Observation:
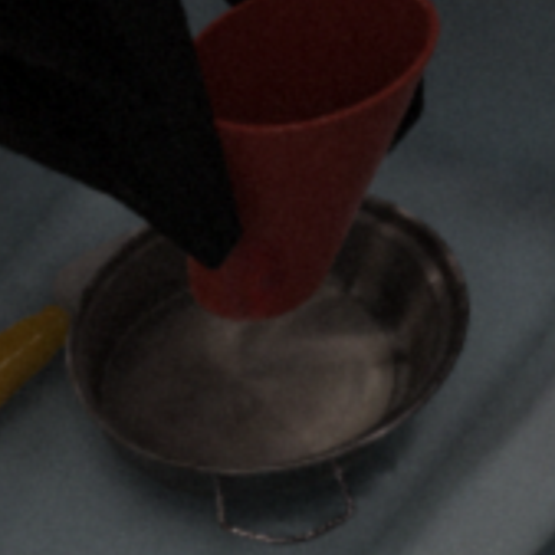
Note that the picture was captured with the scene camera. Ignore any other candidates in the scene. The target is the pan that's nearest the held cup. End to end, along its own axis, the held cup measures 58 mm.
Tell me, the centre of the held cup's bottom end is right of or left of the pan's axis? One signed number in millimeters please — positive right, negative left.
0.9
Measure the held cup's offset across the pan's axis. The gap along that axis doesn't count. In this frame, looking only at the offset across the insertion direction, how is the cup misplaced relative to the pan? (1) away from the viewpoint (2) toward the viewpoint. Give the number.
2
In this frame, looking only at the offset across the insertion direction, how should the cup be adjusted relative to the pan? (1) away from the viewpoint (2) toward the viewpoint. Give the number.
1
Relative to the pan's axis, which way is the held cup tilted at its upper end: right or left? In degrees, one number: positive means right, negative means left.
1
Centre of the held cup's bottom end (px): (254, 275)
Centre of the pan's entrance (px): (244, 320)
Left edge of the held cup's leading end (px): (189, 277)
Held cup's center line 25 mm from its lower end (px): (270, 195)
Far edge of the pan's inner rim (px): (264, 190)
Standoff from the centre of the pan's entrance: 20.8 mm
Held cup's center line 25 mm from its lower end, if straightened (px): (267, 200)
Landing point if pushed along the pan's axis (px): (246, 325)
